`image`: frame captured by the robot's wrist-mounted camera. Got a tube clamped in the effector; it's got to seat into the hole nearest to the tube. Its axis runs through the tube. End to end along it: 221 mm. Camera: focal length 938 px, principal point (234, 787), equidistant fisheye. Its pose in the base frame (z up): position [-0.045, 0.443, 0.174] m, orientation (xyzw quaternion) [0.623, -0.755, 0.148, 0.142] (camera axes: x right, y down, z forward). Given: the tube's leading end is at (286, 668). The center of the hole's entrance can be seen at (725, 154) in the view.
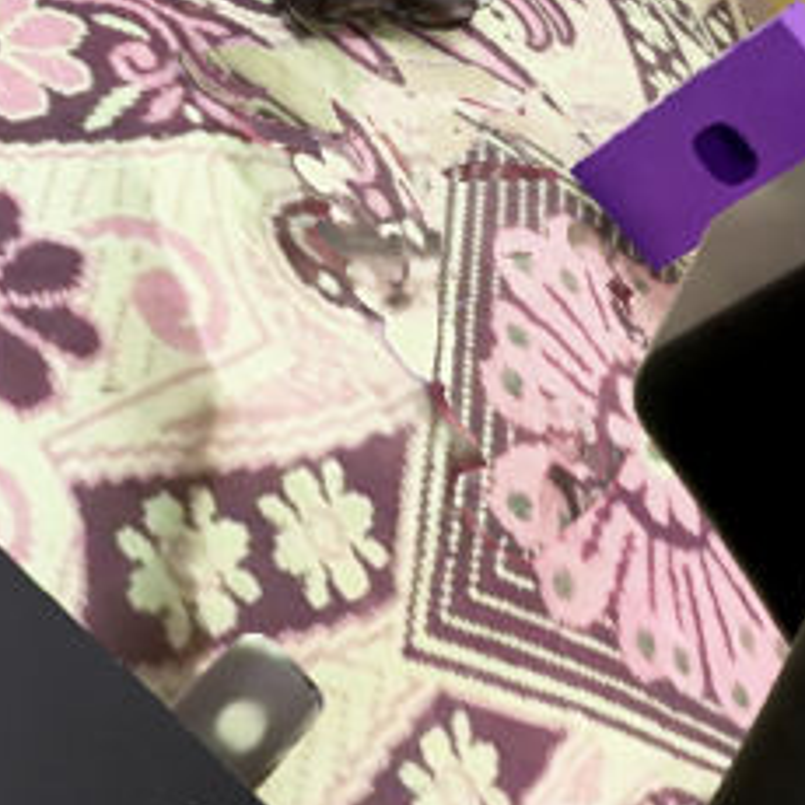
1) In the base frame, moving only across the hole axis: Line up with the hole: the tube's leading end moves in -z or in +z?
+z

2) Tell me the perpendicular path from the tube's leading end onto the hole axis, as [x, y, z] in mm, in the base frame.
[-0.8, -0.6, 14.7]

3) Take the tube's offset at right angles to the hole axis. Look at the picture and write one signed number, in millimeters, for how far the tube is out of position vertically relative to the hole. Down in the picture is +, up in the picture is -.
+12.3 mm

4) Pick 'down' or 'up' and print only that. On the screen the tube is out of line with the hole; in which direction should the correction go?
up

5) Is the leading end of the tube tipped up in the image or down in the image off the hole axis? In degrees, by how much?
up, 7 deg

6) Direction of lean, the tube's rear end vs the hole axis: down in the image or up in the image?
down

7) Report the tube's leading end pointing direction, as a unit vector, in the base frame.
[0.59, -0.79, 0.15]

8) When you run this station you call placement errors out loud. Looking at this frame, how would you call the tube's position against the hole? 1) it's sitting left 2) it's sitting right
1

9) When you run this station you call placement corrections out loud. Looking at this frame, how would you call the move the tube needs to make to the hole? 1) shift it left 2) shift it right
2
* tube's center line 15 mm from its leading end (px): (226, 733)
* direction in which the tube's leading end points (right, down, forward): [0.66, -0.73, 0.16]
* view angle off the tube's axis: 73 deg

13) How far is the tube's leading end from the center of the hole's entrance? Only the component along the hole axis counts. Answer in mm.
Hard to tell from this far: about 211 to 243 mm. A closer look would help.
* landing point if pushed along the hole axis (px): (689, 173)
